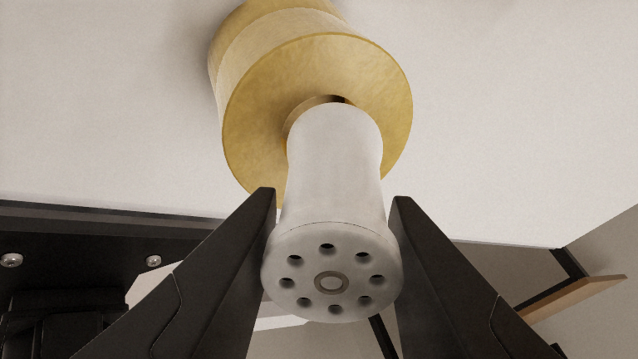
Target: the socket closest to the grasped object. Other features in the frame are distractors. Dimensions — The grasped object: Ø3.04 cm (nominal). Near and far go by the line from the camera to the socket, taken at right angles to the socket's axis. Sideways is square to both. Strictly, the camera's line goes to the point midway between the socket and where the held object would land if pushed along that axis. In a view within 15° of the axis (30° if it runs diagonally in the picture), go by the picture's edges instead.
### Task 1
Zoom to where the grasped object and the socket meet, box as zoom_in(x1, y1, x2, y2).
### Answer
zoom_in(300, 0, 590, 290)
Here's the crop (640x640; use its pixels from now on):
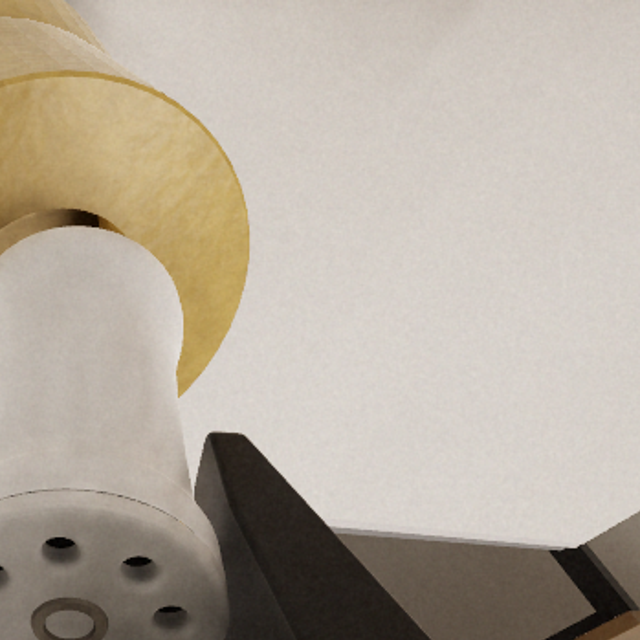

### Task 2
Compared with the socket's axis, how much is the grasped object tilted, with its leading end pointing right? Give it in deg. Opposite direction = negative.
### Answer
+16

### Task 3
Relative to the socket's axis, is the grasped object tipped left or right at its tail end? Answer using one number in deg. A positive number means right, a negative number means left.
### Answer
-16

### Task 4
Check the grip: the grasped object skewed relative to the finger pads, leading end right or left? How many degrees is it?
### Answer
0 degrees

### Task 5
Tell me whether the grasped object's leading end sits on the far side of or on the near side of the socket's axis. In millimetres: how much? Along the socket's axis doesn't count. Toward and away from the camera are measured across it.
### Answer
Near side, 3.3 mm

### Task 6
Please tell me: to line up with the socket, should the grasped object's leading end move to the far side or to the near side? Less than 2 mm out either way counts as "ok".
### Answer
Far side
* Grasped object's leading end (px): (76, 317)
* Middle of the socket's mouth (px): (52, 299)
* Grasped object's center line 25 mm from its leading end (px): (74, 421)
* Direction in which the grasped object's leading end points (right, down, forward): [0.05, -0.59, 0.81]
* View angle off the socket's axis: 32 degrees
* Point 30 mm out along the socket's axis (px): (114, 402)
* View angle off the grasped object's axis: 30 degrees
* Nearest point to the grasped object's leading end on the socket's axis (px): (76, 339)
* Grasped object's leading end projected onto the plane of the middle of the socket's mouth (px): (51, 278)
